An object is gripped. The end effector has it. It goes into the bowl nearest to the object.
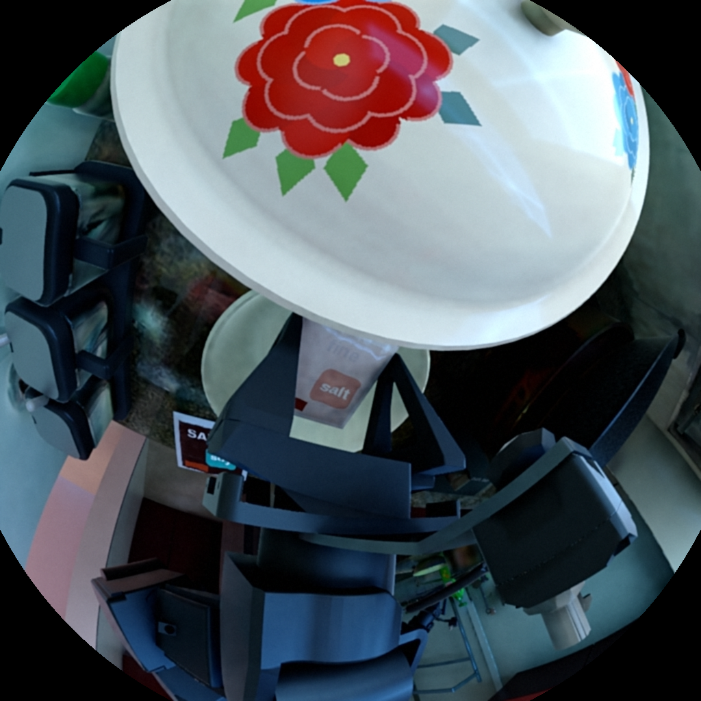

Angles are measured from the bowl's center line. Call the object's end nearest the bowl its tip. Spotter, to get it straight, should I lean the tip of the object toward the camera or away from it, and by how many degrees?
Toward the camera, 4°
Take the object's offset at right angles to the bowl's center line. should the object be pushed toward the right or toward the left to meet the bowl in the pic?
toward the left
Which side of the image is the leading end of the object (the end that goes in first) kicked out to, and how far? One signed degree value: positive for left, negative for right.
4°
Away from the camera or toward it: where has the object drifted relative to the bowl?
Toward it
